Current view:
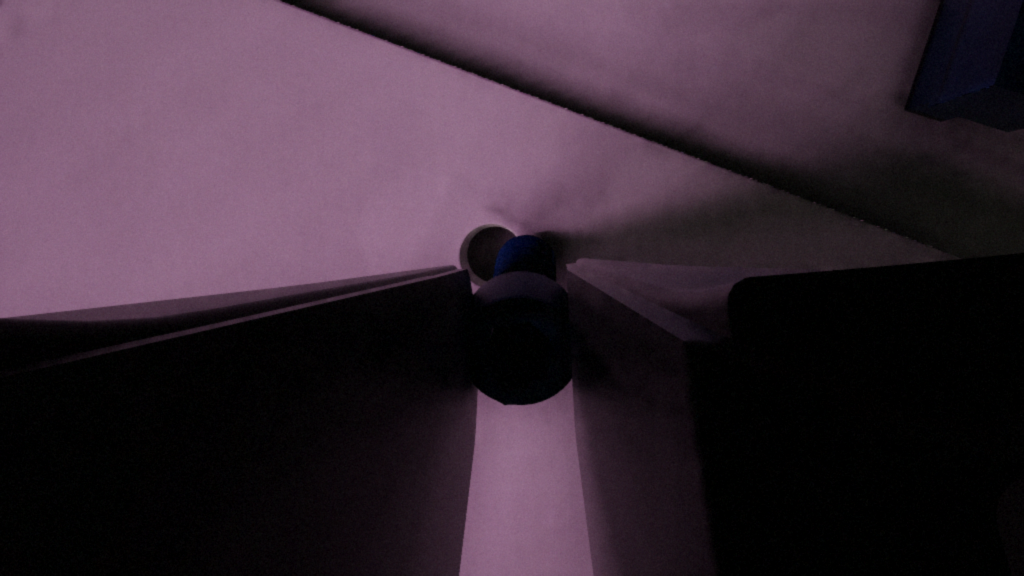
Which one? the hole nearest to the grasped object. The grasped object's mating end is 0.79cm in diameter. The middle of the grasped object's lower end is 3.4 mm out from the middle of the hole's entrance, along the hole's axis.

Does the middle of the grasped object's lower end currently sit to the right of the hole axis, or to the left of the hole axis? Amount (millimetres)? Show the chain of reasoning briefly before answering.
Leading end at [526, 261], hole at [491, 256]
Gap along the axis ≈ 3.4 mm
Pushed straight in, it lands at [526, 261]
Its miss has a component of 34.2 px to the right
Scale that way ≈ 7.26 px/mm
Offset = 34.2 / 7.26 = 4.7 mm
Answer: right, 4.7 mm
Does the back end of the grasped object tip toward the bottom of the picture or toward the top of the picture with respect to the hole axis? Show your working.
Leading end at [526, 261]
20 mm back along its center line: [521, 322]
If it were straight, that would be at [526, 266]
The difference has a component of 56.5 px toward the bottom of the picture
At about 9.11 px/mm, that's 56.5 / 9.11 = 6.2 mm
Its back end leans asin(6.2 / 20) = 18° that way, so its leading end points toward the top of the picture
Answer: down
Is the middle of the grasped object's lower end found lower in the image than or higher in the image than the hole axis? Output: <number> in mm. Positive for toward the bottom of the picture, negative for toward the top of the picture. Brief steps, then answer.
Leading end at [526, 261], hole at [491, 256]
Gap along the axis ≈ 3.4 mm
Pushed straight in, it lands at [526, 261]
Its miss has a component of 4.8 px toward the bottom of the picture
Scale that way ≈ 7.26 px/mm
Offset = 4.8 / 7.26 = 0.7 mm
Answer: +0.7
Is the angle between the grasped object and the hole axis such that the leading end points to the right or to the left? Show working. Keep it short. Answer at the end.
Leading end at [526, 261]
20 mm back along its center line: [521, 322]
If it were straight, that would be at [526, 266]
The difference has a component of 5.1 px to the left
At about 9.13 px/mm, that's 5.1 / 9.13 = 0.6 mm
Its back end leans asin(0.6 / 20) = 2° that way, so its leading end points to the right
Answer: right
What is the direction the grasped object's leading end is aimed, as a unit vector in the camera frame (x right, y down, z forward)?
[0.04, -0.36, 0.93]
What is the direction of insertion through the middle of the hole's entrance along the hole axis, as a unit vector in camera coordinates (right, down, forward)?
[0.01, -0.06, 1.00]
